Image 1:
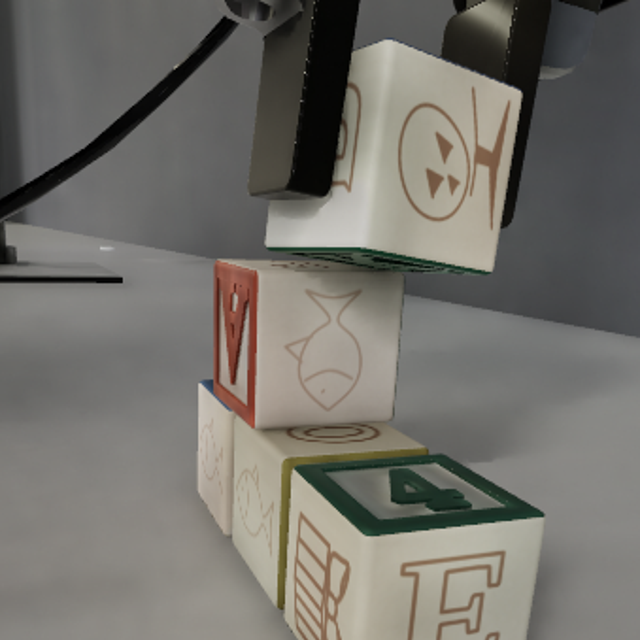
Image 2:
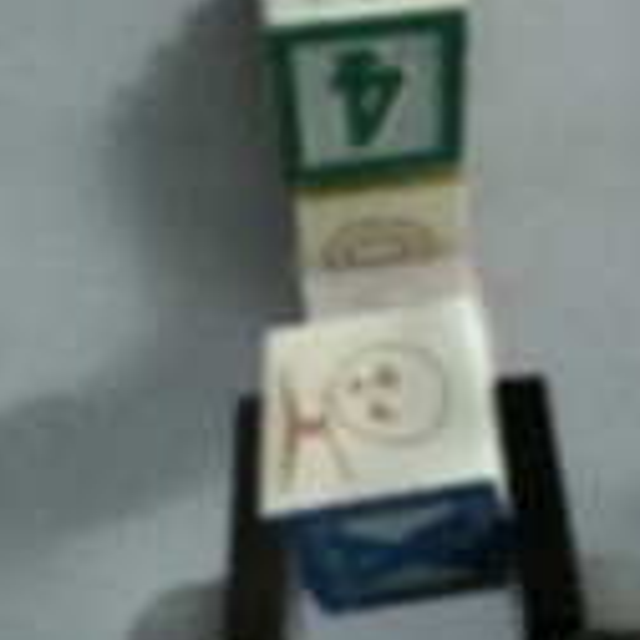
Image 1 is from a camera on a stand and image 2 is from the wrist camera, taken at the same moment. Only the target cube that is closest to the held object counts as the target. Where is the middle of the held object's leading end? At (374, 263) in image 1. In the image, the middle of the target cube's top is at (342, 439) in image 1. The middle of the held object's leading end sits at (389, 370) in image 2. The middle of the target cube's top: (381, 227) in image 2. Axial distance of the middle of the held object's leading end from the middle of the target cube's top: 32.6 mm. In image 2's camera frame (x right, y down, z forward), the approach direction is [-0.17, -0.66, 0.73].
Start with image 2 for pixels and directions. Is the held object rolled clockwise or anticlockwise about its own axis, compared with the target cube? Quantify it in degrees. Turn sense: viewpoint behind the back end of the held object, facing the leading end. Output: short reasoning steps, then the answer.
Across its leading end, its midline runs from (292, 388) to (488, 352)
Matched to the target cube, that would run from (288, 376) to (489, 365)
So it's rolled about 12° anticlockwise
So: anticlockwise, 12°
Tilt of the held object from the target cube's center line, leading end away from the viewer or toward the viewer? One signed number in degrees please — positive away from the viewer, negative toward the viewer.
-4
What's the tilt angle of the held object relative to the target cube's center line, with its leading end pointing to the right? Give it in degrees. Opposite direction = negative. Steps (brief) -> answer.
Leading end at (389, 370)
30 mm back along its center line: (400, 553)
If it were straight, that would be at (427, 540)
The difference has a component of 30.2 px to the left
At about 7.76 px/mm, that's 30.2 / 7.76 = 3.9 mm
Its back end leans asin(3.9 / 30) = 7° that way, so its leading end points to the right
So: 7
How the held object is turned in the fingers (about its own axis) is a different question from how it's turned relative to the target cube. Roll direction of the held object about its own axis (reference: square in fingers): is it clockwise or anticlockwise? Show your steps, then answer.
Across its leading end, its midline runs from (292, 388) to (488, 352)
Square in the fingers, that would run from (288, 377) to (489, 364)
So it's rolled about 11° anticlockwise
So: anticlockwise
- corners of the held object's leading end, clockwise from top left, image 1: (261, 250), (359, 251), (495, 276), (385, 271)
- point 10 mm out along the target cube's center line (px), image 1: (346, 388)
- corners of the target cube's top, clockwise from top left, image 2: (289, 202), (467, 179), (466, 250), (298, 273)
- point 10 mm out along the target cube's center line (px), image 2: (390, 265)
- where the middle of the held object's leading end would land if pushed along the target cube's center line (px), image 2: (357, 231)
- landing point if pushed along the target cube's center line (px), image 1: (361, 438)
